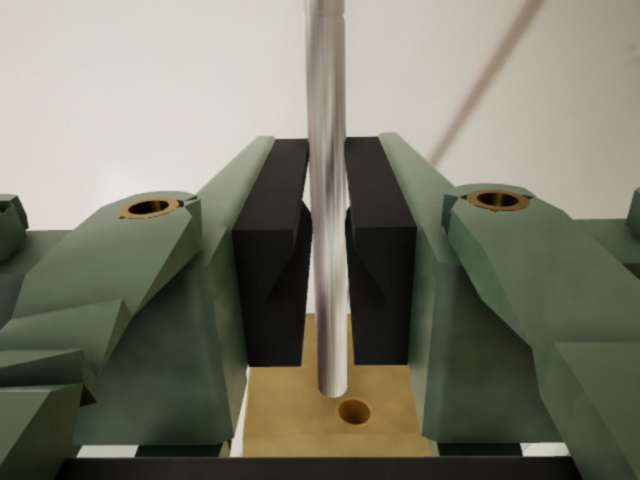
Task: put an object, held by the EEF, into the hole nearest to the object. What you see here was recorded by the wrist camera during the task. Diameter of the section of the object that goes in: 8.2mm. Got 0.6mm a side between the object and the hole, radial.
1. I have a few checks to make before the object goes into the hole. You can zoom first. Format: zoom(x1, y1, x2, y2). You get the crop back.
zoom(210, 270, 390, 450)
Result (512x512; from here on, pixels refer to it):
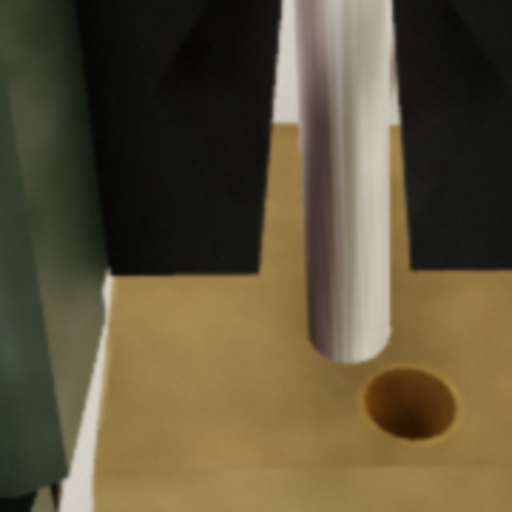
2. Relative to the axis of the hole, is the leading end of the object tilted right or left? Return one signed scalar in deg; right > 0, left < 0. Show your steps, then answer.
Leading end at [348, 334]
30 mm back along its center line: [342, 83]
If it were straight, that would be at [374, 81]
The difference has a component of 30.8 px left
At about 11.13 px/mm, that's 30.8 / 11.13 = 2.8 mm
Its back end leans asin(2.8 / 30) = 5° that way, so its leading end points right
Final answer: 5
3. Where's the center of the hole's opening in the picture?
[410, 403]
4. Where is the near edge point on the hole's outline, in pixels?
[407, 439]
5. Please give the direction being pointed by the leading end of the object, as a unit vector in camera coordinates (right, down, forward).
[0.03, 0.90, 0.44]
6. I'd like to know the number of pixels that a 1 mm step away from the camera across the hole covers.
7.5
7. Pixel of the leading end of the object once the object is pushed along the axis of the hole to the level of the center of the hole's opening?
[343, 391]
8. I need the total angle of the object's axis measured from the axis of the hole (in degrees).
5°
